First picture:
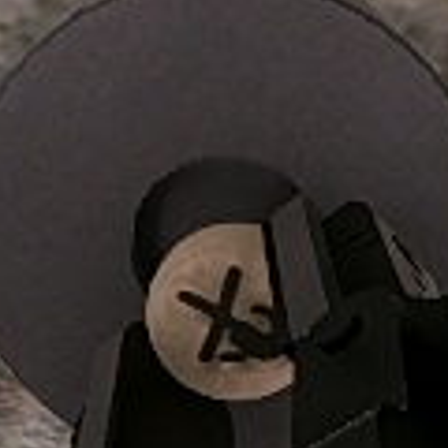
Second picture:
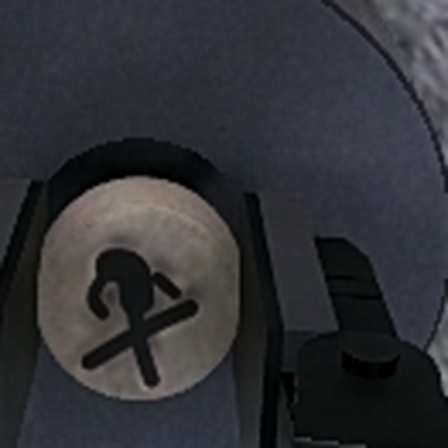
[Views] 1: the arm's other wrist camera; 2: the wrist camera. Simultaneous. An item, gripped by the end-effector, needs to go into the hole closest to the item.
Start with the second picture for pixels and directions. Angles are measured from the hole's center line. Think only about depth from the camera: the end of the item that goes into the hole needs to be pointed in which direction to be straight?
Toward the camera
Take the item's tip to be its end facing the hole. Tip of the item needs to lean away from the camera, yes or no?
No
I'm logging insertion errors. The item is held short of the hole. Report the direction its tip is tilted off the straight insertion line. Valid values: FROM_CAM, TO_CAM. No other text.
FROM_CAM
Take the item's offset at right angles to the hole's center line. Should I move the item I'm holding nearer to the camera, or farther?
I should move it farther.
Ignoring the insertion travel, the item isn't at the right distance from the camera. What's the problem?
It's too close to the camera.
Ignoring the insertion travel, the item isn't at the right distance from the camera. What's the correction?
Move it farther from the camera.
